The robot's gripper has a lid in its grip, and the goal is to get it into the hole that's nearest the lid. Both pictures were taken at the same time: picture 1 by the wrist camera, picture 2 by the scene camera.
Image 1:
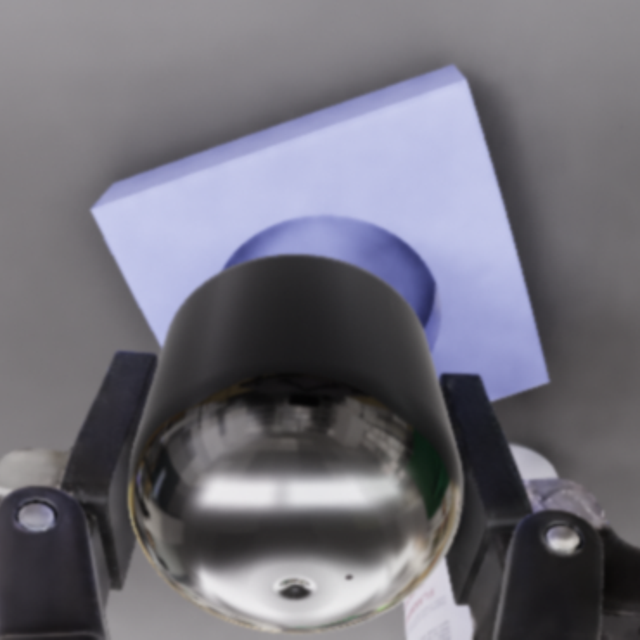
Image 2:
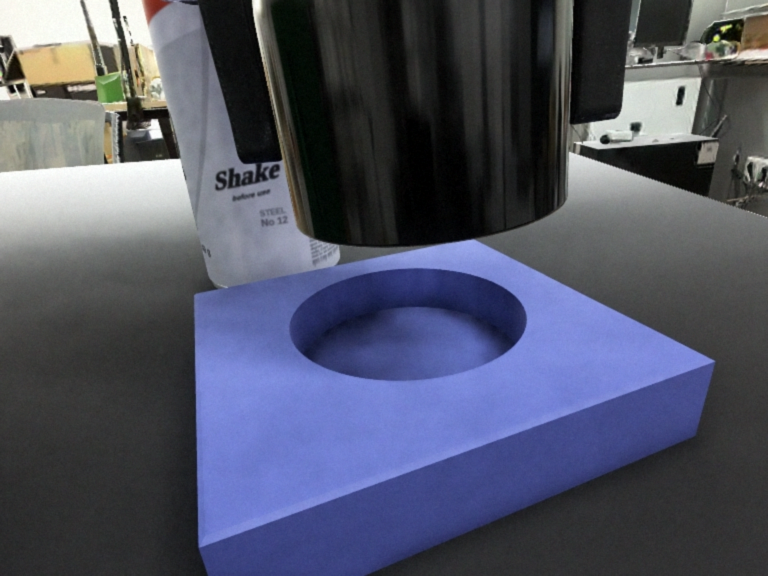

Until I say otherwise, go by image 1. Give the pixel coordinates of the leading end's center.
(295, 371)

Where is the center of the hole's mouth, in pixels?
(325, 320)

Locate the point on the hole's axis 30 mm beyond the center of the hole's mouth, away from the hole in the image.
(321, 400)

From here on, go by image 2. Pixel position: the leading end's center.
(426, 202)

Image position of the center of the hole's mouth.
(405, 311)

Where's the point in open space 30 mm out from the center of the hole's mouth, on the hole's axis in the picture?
(398, 183)

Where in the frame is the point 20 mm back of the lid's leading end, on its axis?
(417, 95)

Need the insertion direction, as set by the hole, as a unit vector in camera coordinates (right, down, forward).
[0.07, 0.91, 0.41]

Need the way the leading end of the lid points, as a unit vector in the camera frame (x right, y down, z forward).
[0.13, 0.90, 0.41]

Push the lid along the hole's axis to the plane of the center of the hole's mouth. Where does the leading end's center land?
(430, 319)

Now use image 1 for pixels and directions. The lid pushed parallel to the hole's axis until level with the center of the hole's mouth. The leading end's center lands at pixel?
(303, 303)

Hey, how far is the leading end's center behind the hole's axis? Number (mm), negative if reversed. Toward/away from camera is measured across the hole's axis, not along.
-4.3

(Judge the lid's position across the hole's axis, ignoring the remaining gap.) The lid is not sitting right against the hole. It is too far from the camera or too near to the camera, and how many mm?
Too near to the camera, by 4.3 mm.

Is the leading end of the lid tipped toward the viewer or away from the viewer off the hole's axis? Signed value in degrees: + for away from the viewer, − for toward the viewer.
0.2

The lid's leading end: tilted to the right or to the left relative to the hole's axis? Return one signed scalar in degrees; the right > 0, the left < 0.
-3.3

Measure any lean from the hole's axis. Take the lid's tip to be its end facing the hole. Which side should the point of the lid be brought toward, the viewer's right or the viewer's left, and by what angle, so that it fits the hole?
The viewer's right, 3.3°

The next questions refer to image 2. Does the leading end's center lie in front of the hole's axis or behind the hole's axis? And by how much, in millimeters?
4.3 mm in front

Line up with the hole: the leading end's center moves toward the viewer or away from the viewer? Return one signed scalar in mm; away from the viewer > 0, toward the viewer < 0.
4.3
